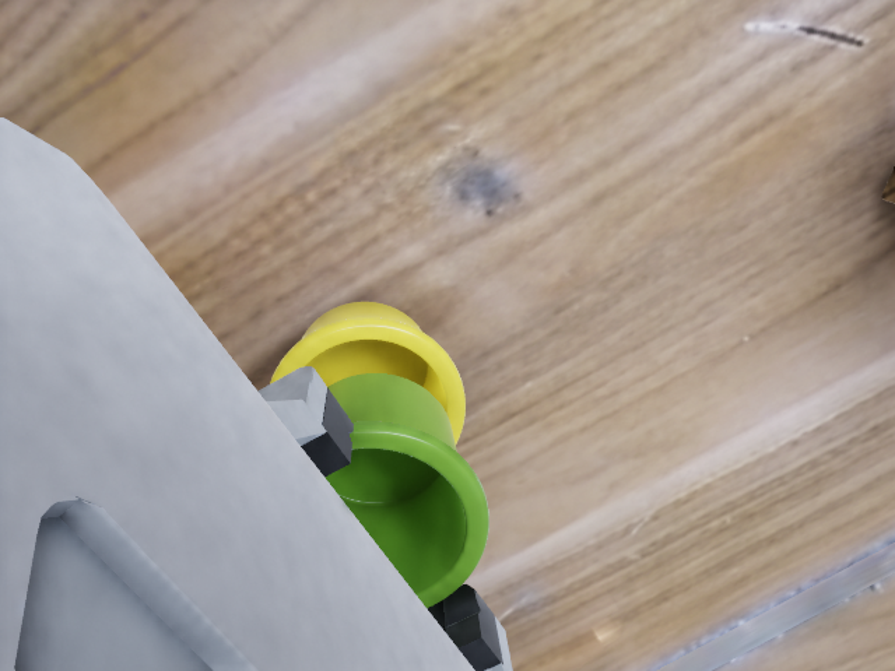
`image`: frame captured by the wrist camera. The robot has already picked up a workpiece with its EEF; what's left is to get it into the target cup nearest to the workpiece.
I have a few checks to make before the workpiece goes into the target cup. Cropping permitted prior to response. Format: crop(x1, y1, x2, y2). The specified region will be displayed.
crop(180, 230, 530, 580)
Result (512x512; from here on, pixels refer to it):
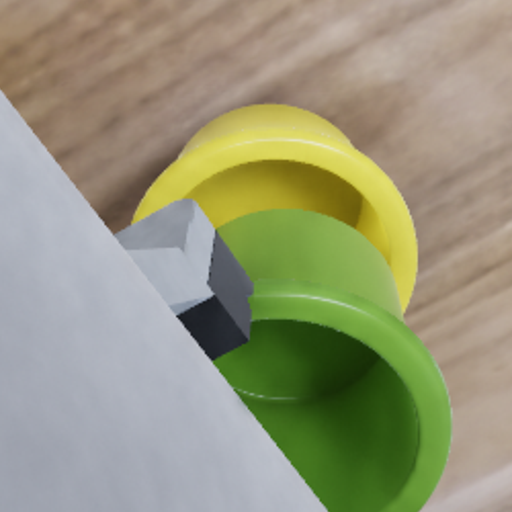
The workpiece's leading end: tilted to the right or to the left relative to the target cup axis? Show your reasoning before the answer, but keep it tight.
Leading end at [286, 307]
30 mm back along its center line: [279, 414]
If it were straight, that would be at [294, 404]
The difference has a component of 15.6 px to the left
At about 6.72 px/mm, that's 15.6 / 6.72 = 2.3 mm
Its rear end leans asin(2.3 / 30) = 4° that way, so its leading end points to the right
Answer: Right
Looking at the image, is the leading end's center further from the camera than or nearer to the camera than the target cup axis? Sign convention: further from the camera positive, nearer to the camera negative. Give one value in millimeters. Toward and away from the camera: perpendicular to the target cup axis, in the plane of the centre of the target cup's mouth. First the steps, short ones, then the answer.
Leading end at [286, 307], target cup at [274, 270]
Gap along the axis ≈ 17.0 mm
Pushed straight in, it lands at [283, 264]
Its miss has a component of 5.4 px nearer to the camera
Scale that way ≈ 4.77 px/mm
Offset = 5.4 / 4.77 = 1.1 mm
Answer: -1.1
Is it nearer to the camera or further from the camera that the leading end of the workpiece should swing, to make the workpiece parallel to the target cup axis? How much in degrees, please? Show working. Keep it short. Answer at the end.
Leading end at [286, 307]
30 mm back along its center line: [279, 414]
If it were straight, that would be at [294, 404]
The difference has a component of 9.1 px further from the camera
At about 5.69 px/mm, that's 9.1 / 5.69 = 1.6 mm
Its rear end leans asin(1.6 / 30) = 3° that way, so its leading end points nearer to the camera
Answer: 3° further
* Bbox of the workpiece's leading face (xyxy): [172, 207, 398, 400]
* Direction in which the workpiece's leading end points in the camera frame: [-0.05, -0.41, 0.91]
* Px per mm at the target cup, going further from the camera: 4.8
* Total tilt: 5°
